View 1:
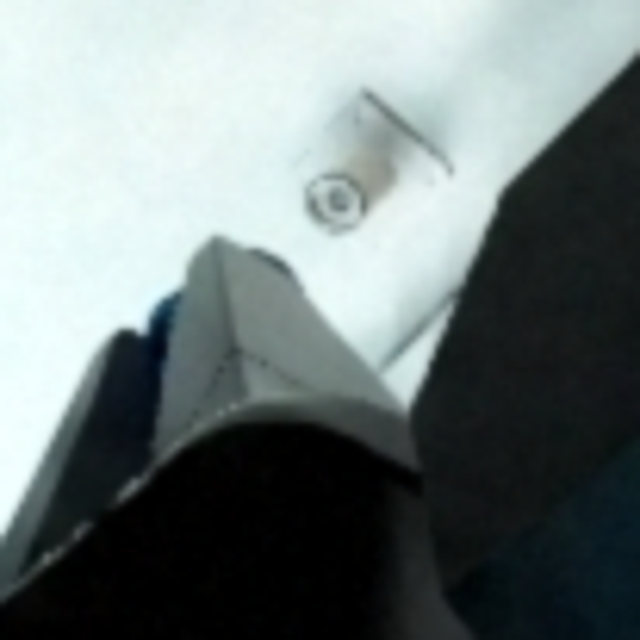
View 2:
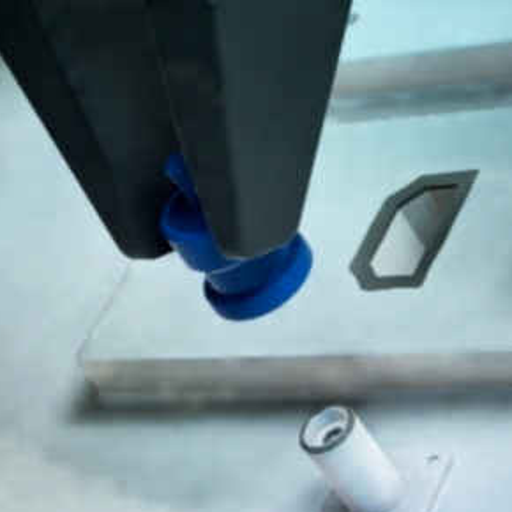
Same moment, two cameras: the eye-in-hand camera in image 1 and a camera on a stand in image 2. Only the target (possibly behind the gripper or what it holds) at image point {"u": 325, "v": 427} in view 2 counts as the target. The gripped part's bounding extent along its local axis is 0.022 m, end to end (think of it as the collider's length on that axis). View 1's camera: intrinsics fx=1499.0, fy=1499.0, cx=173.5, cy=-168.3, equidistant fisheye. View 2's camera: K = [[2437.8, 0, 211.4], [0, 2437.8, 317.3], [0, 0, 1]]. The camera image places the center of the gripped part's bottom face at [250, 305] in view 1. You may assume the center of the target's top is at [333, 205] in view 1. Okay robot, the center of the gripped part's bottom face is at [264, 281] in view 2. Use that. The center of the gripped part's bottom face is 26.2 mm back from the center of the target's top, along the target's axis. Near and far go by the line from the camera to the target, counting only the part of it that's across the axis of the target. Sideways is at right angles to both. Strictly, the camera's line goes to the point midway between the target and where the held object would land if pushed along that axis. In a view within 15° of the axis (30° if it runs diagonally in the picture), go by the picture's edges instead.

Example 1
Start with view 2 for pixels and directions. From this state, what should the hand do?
Move the gripped part 0.0048 m left and 0.0024 m farther from the camera. Then slide it straight on.
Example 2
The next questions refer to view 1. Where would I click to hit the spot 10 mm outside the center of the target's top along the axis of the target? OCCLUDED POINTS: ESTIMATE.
[308, 226]
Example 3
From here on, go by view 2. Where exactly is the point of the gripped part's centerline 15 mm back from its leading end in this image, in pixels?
[204, 199]
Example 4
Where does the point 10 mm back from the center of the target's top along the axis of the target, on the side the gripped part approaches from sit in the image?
[289, 378]
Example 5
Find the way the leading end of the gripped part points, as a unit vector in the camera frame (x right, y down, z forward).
[0.50, 0.67, 0.55]
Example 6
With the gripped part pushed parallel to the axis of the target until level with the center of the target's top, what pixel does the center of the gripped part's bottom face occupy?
[361, 414]
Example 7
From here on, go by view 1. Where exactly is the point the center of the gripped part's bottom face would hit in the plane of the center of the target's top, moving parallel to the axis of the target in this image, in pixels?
[322, 241]
